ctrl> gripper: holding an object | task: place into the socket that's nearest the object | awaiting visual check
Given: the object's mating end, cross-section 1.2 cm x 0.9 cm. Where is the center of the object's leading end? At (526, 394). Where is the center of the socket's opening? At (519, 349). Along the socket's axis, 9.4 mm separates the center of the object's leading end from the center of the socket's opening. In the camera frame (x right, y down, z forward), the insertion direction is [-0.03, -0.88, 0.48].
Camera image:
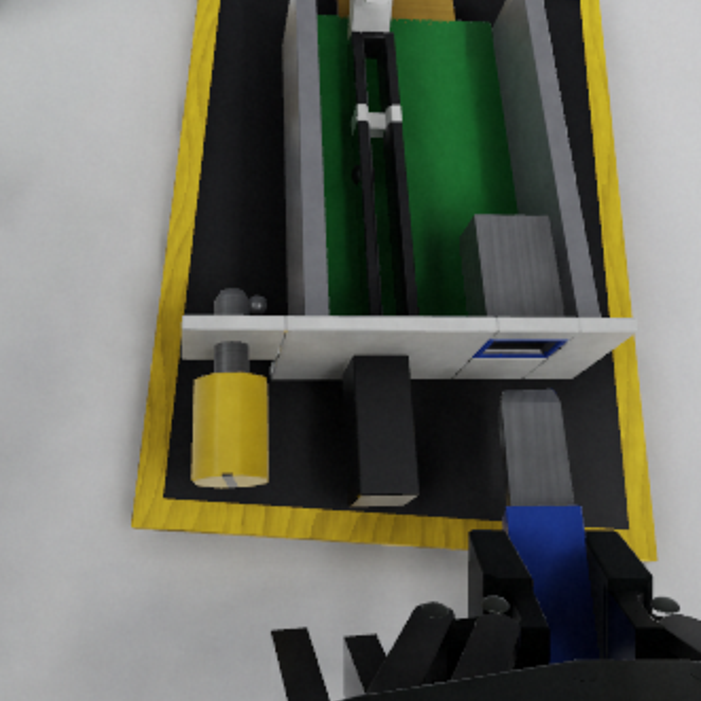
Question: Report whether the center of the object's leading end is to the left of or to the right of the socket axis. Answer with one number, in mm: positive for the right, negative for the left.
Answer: 0

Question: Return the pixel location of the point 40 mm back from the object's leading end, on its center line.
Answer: (551, 609)

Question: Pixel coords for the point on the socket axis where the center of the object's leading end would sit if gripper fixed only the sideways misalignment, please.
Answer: (525, 394)

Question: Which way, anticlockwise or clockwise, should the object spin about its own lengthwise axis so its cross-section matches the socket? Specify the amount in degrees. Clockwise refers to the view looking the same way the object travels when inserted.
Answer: clockwise, 13°

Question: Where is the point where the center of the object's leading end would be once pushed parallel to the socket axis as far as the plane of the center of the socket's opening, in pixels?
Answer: (520, 349)

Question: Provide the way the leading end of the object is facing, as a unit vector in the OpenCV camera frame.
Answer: [0.01, -0.83, 0.55]

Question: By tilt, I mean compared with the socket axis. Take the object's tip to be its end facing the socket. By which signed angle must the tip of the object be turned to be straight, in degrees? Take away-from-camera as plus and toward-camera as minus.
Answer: -5°

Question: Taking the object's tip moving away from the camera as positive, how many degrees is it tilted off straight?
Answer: 5°

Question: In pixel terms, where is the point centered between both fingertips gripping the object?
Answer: (542, 575)

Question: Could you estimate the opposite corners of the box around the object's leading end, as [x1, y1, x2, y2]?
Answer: [498, 387, 556, 401]
